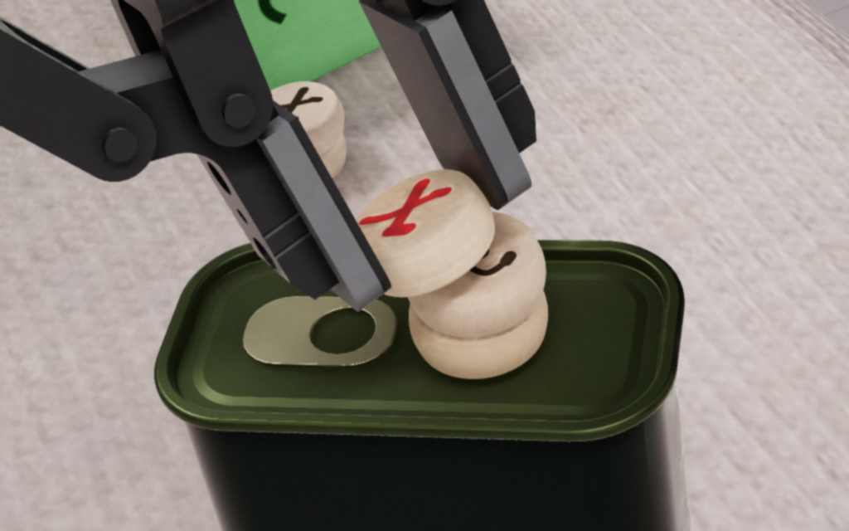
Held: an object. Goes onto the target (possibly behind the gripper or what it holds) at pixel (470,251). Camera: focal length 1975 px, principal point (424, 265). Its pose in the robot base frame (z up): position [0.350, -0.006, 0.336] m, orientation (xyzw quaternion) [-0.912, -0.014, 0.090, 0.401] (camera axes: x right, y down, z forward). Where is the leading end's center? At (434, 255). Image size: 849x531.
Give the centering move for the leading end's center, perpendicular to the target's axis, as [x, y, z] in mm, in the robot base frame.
[5.5, 4.2, 0.0]

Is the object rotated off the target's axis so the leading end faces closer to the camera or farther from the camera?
Closer

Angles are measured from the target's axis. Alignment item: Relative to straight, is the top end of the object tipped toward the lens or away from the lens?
The top end is tipped 9.8° away from the lens.

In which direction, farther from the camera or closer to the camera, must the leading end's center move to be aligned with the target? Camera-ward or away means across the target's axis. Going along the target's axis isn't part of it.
Farther

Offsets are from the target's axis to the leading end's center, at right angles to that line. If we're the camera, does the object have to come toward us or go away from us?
away from us

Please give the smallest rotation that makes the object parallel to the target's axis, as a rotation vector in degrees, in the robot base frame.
[6, 17, 0]

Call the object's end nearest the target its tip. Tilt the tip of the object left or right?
Left

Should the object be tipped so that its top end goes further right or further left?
right

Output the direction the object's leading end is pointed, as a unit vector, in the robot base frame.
[0.28, -0.11, -0.95]

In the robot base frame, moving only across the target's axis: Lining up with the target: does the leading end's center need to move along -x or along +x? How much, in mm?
+x, 5.5 mm

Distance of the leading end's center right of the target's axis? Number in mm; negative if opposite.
-6.2

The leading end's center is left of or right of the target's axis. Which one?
Left

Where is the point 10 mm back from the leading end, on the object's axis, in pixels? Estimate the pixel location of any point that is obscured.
(409, 210)

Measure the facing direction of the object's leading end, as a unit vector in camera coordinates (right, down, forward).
[0.42, 0.76, 0.50]

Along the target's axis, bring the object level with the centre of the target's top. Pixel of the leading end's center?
(437, 269)

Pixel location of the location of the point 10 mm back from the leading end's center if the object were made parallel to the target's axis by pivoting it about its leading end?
(425, 211)

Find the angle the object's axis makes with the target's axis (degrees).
17.7°
